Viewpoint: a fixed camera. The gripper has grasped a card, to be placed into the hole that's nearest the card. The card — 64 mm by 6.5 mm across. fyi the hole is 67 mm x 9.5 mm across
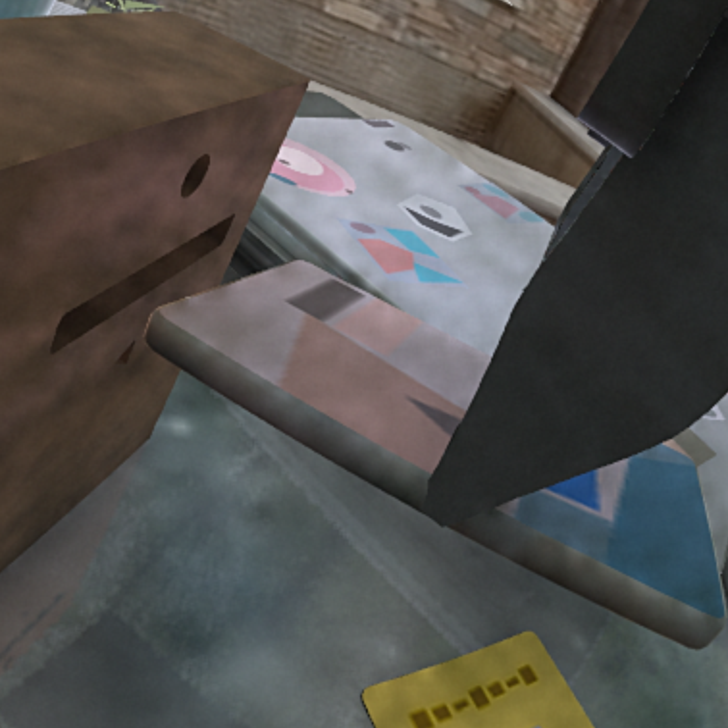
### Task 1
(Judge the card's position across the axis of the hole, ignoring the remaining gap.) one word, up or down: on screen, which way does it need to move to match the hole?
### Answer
down

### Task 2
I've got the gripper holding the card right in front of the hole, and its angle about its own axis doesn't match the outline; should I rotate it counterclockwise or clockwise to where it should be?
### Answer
Rotate it 8° counterclockwise.

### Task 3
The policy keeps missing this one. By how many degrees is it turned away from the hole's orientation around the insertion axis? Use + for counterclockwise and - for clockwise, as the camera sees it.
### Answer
-8°

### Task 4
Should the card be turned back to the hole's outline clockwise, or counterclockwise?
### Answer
counterclockwise

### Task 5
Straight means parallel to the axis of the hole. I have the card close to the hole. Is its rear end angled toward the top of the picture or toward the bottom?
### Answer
Top

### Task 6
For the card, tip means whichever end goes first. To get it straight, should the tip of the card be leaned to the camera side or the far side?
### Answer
Lean it 9° to the camera side.

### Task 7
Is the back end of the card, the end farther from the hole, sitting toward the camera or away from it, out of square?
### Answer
Toward the camera

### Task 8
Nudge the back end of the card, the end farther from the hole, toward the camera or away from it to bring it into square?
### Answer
Away from it

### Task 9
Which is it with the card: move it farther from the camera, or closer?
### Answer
Move it closer to the camera, 3.5 mm.

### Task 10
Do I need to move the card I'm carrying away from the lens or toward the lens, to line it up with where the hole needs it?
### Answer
I need to move it toward the lens.

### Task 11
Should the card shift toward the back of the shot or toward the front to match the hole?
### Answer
Toward the front
